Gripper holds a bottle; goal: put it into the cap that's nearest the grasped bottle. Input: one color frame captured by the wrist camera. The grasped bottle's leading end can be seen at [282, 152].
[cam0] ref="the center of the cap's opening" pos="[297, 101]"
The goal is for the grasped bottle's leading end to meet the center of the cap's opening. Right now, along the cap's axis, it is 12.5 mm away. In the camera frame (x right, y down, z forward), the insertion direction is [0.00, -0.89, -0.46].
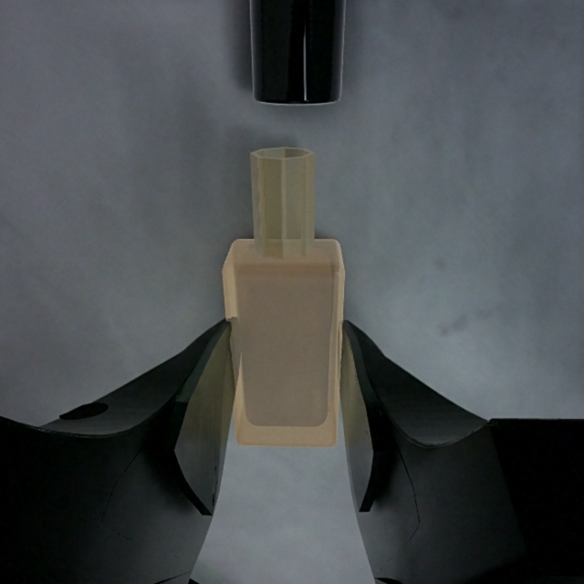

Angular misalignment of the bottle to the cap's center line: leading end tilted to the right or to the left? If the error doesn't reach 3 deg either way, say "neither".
neither
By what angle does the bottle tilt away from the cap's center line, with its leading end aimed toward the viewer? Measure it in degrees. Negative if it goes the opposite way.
-1
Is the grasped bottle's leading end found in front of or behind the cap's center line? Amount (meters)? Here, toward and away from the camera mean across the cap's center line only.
Unclear from this view: probably between 0.0010 m in front and 0.0090 m behind. I'd look again from closer, or from another side.
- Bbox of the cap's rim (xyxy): [260, 97, 334, 104]
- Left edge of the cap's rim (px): [259, 101]
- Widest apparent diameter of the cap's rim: 74 px
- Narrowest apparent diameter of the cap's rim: 8 px
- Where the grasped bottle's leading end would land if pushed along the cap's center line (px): [282, 100]
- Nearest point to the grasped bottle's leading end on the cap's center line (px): [296, 153]
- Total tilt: 1 deg
